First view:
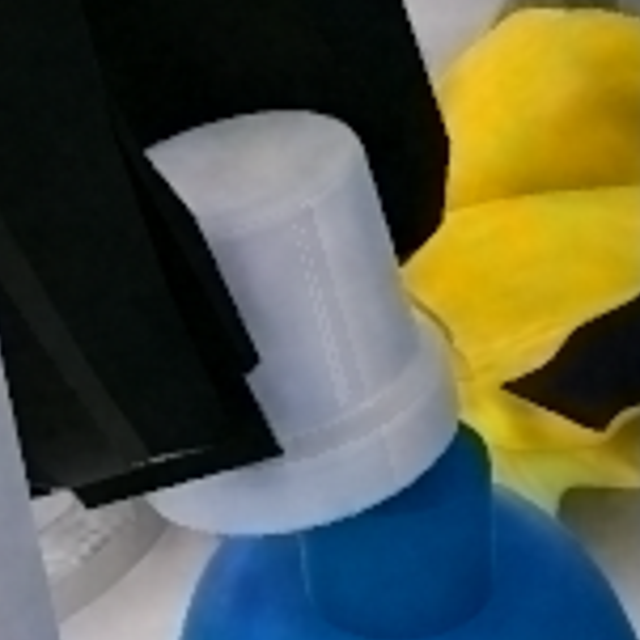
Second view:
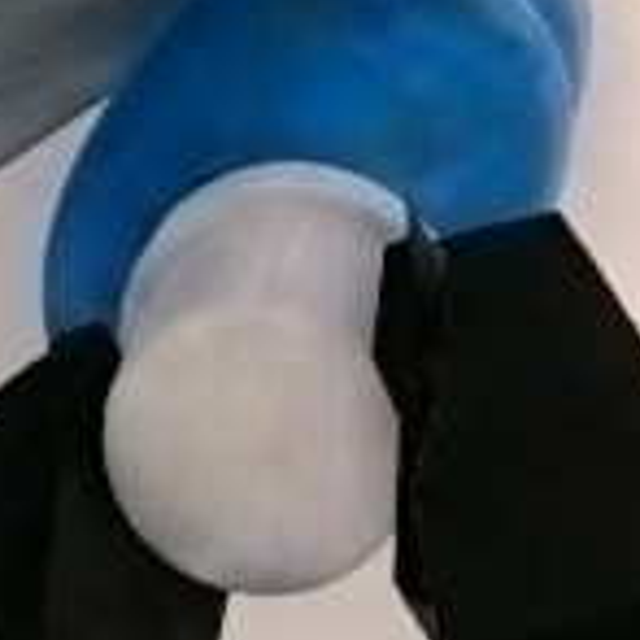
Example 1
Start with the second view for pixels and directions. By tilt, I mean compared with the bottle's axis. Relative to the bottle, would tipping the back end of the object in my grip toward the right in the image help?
No
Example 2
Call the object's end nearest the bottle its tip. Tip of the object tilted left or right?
Left
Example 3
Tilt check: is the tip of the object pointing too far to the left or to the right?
left
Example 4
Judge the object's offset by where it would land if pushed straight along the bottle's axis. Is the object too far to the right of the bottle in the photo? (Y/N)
Y
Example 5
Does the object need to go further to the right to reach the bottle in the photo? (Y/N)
N
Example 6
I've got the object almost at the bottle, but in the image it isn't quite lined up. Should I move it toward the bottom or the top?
top
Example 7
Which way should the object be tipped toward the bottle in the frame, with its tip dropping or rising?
dropping
